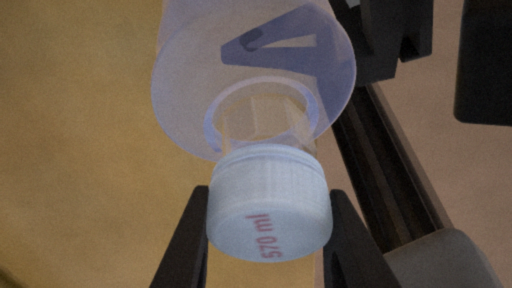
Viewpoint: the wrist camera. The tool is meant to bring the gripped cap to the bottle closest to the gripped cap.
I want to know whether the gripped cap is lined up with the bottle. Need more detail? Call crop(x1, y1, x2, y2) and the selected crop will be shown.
crop(210, 100, 370, 260)
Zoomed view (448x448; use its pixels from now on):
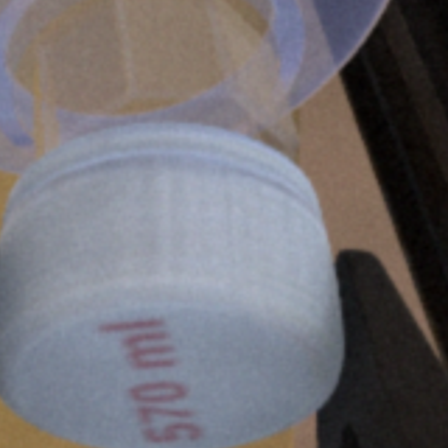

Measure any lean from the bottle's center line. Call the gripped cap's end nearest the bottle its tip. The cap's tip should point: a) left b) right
a

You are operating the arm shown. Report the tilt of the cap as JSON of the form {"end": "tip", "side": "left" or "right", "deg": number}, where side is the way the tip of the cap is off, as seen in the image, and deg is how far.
{"end": "tip", "side": "right", "deg": 7}

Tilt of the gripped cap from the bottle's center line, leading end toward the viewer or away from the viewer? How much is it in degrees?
toward, 2°

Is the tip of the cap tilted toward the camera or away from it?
toward

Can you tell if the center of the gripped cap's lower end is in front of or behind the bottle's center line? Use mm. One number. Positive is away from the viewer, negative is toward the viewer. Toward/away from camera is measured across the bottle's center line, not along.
2.0

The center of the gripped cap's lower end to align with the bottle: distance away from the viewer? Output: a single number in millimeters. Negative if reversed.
-2.0

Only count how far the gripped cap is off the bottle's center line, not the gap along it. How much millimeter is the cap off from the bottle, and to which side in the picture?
1.4 mm to the left

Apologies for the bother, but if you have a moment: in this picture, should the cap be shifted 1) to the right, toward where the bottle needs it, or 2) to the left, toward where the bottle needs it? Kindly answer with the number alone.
1
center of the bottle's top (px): (167, 179)
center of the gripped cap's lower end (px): (161, 221)
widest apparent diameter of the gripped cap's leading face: 315 px
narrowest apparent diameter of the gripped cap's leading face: 186 px
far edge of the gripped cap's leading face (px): (178, 304)
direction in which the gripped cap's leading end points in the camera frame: [0.00, -0.76, 0.65]
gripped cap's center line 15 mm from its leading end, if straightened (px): (184, 346)
